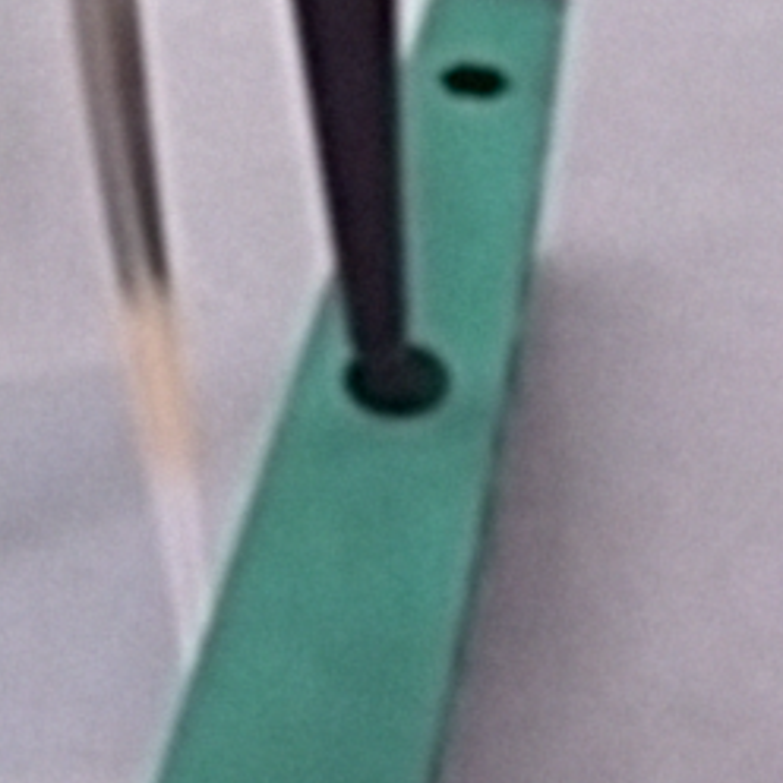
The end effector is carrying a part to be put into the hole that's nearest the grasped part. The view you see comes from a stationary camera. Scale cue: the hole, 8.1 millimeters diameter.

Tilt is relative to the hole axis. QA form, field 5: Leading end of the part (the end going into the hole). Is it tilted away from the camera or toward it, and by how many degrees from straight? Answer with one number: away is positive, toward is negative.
4.7°

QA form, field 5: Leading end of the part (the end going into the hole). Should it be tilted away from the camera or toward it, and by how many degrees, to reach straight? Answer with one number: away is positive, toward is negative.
-4.7°

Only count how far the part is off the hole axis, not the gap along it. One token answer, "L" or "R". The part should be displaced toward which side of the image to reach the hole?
R

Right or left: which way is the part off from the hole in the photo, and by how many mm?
Left, 1.3 mm

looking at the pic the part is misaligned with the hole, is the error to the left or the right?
to the left

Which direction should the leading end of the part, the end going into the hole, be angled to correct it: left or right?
left

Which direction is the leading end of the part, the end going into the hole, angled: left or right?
right

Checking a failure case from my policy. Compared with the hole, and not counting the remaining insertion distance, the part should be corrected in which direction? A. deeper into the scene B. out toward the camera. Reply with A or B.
A

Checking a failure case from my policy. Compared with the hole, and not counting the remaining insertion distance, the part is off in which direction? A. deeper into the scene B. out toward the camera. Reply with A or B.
B
